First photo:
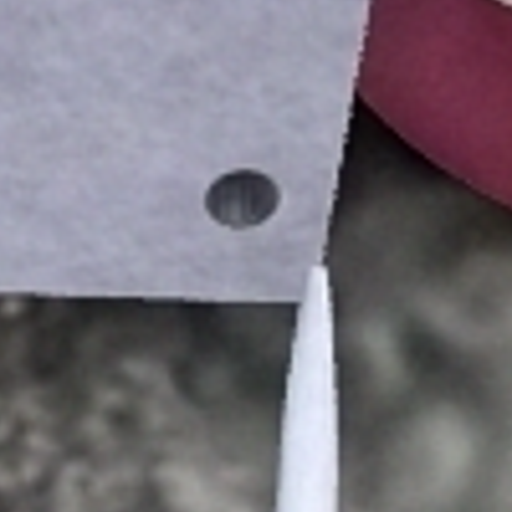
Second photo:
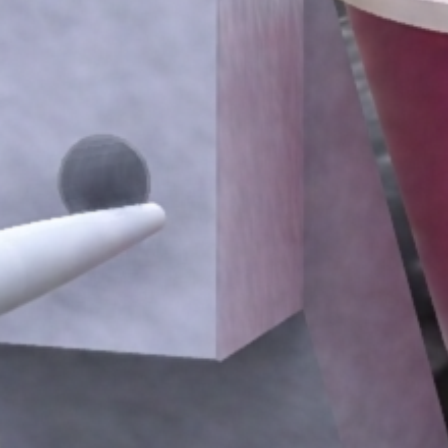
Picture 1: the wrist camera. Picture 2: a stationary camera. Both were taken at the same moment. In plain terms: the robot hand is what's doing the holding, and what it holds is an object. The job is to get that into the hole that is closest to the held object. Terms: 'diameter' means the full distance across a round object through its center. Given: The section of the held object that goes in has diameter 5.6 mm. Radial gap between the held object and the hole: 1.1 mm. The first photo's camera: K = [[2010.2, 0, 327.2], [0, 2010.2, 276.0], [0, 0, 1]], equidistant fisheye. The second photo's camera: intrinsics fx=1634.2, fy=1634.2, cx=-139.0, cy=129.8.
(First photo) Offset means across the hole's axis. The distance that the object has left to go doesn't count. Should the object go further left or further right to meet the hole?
left
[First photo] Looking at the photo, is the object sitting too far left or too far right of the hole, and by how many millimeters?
Too far right, 7 mm
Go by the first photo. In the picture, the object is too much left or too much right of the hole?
Too much right
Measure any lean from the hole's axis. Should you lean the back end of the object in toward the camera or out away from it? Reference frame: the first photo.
toward
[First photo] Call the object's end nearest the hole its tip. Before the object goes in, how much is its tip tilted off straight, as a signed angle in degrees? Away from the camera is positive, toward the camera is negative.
-2°
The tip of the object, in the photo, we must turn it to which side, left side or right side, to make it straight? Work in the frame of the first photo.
left
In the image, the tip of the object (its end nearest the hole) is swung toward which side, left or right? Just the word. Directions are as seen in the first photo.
right
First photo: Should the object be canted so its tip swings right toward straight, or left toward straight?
Left
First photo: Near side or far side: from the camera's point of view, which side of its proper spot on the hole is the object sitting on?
Far side
